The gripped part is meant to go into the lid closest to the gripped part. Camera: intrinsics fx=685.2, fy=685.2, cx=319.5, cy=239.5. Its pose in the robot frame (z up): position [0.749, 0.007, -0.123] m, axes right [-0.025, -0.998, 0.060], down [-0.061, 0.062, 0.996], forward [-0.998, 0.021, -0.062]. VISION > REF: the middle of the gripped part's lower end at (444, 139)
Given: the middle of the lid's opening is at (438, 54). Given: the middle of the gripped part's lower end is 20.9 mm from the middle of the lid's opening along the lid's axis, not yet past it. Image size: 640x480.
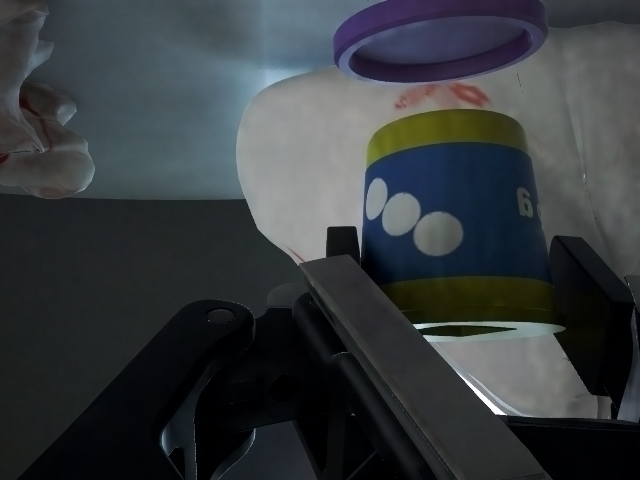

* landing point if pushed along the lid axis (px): (438, 55)
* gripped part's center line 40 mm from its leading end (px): (453, 302)

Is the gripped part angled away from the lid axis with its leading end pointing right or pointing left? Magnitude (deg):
right, 1°

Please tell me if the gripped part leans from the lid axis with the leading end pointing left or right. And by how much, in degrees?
right, 1°

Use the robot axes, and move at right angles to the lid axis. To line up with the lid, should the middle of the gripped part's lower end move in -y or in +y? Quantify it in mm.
0 mm
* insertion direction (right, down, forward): [-0.06, -1.00, 0.06]

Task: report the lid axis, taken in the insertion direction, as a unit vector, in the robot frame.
[0.00, 0.00, -1.00]

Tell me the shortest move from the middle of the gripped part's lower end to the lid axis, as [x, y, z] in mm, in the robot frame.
[0.6, 0.2, 0.0]

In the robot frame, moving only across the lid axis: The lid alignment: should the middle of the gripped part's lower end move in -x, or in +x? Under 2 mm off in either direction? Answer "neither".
neither
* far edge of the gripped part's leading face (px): (446, 165)

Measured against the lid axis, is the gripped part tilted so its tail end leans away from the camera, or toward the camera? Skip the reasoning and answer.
toward

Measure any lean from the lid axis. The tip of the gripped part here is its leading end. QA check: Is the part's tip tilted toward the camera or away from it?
The tip is tilted 10° away from the camera.
